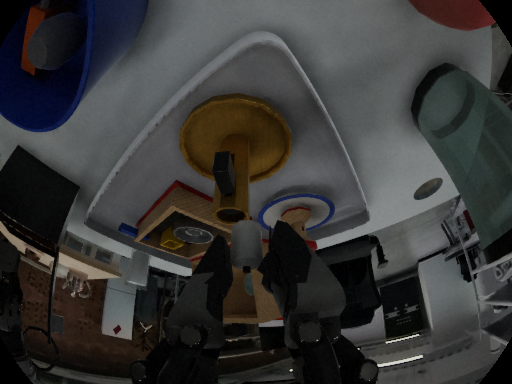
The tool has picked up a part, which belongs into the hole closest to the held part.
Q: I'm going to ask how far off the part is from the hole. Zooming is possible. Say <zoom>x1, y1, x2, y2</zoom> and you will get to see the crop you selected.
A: <zoom>170, 170, 320, 320</zoom>
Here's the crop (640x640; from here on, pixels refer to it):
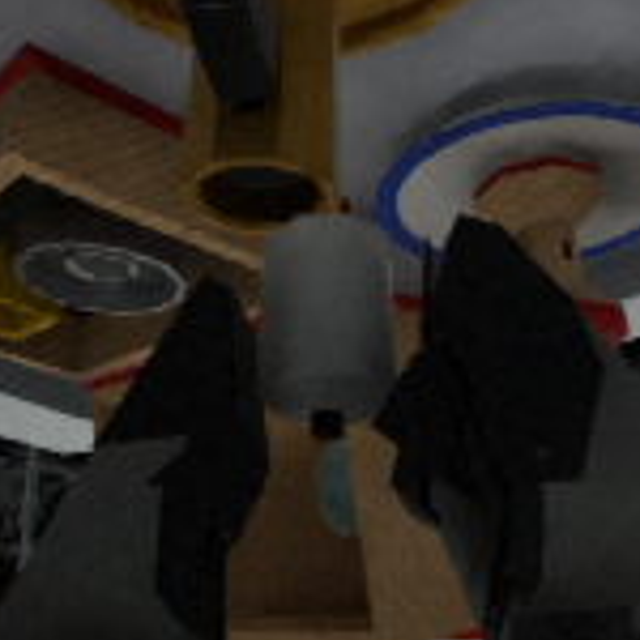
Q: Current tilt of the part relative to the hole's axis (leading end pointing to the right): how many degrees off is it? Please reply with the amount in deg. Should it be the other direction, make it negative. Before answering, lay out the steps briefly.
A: Leading end at (328, 241)
20 mm back along its center line: (327, 383)
If it were straight, that would be at (328, 387)
The difference has a component of 1.9 px to the left
At about 8.3 px/mm, that's 1.9 / 8.3 = 0.2 mm
Its rear end leans asin(0.2 / 20) = 1° that way, so its leading end points to the right
Answer: 1
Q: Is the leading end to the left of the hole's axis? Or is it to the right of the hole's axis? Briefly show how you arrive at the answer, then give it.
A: Leading end at (328, 241), hole at (260, 200)
Gap along the axis ≈ 12.1 mm
Pushed straight in, it lands at (328, 163)
Its miss has a component of 67.5 px to the right
Scale that way ≈ 6.94 px/mm
Offset = 67.5 / 6.94 = 9.7 mm
Answer: right
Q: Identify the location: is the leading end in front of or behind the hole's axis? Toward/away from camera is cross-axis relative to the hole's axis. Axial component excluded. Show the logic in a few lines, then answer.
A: Leading end at (328, 241), hole at (260, 200)
Gap along the axis ≈ 12.1 mm
Pushed straight in, it lands at (328, 163)
Its miss has a component of 39.5 px toward the viewer
Scale that way ≈ 3.47 px/mm
Offset = 39.5 / 3.47 = 11.4 mm
Answer: in front
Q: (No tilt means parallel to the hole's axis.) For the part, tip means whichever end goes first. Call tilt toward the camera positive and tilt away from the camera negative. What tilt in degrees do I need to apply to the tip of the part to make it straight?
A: +5°
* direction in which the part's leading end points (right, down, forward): [-0.02, -0.76, 0.65]
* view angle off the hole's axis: 61°
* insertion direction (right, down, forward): [-0.02, -0.81, 0.59]
